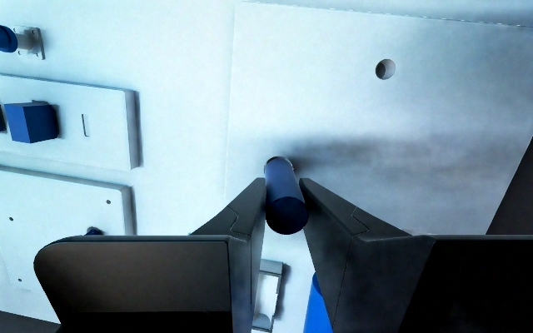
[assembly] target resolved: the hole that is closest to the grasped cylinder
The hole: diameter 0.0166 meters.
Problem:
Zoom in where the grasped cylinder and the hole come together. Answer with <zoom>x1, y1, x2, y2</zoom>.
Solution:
<zoom>210, 110, 310, 210</zoom>
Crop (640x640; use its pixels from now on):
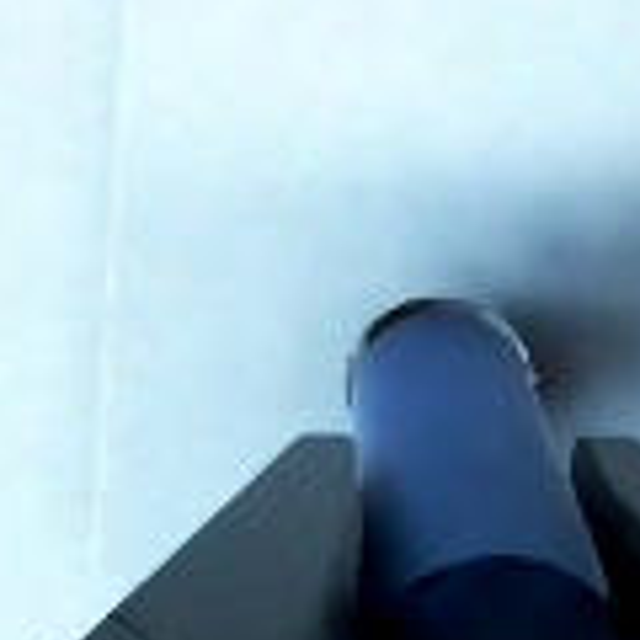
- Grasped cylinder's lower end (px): [440, 396]
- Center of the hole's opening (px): [440, 389]
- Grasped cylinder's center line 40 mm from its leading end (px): [482, 611]
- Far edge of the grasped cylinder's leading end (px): [421, 478]
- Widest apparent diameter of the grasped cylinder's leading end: 181 px
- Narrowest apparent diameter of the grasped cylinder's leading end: 169 px
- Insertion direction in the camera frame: [0.13, -0.31, 0.94]
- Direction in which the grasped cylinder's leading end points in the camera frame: [-0.02, -0.31, 0.95]
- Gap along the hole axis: 3.1 mm
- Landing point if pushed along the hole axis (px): [443, 385]
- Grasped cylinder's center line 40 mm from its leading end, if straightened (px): [390, 609]
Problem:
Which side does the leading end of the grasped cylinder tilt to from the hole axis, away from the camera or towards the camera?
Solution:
Away
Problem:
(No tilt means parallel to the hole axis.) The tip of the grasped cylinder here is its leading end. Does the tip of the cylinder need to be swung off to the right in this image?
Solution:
Yes.
